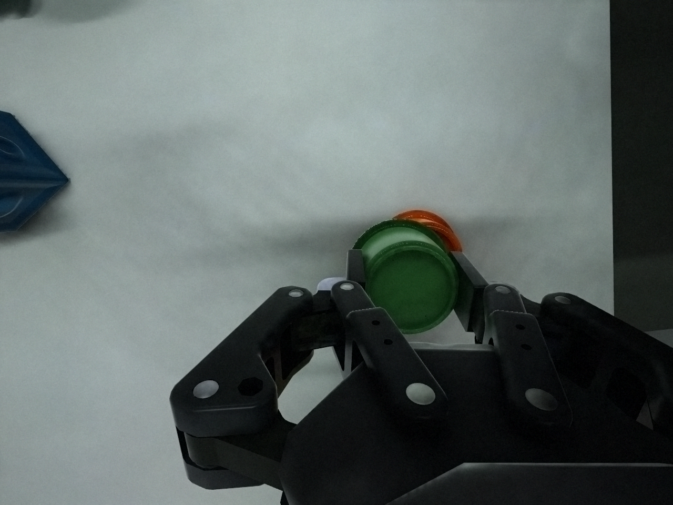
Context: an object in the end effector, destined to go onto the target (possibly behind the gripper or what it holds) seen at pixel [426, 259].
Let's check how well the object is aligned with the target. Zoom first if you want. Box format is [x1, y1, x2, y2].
[290, 160, 490, 360]
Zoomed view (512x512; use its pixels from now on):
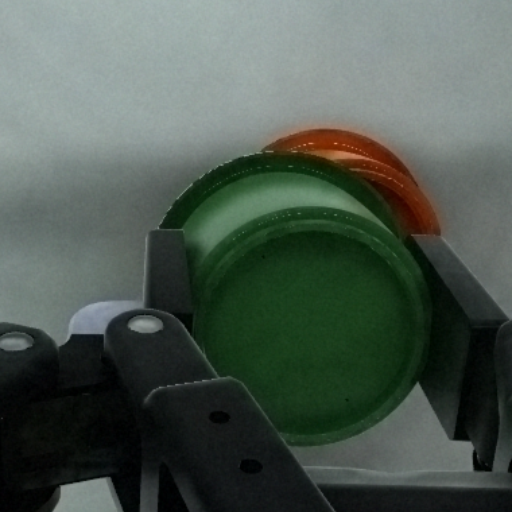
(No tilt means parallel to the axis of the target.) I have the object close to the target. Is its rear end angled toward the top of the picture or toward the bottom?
Bottom
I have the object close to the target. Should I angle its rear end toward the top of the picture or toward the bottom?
Top
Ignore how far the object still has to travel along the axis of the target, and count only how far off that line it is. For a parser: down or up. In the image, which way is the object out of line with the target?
down
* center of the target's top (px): (348, 255)
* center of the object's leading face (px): (276, 279)
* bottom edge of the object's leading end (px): (271, 401)
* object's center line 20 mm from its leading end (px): (292, 307)
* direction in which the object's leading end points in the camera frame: [0.02, -0.21, 0.98]
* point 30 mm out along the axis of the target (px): (384, 286)
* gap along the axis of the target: 0.0033 m
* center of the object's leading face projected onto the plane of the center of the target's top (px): (274, 276)
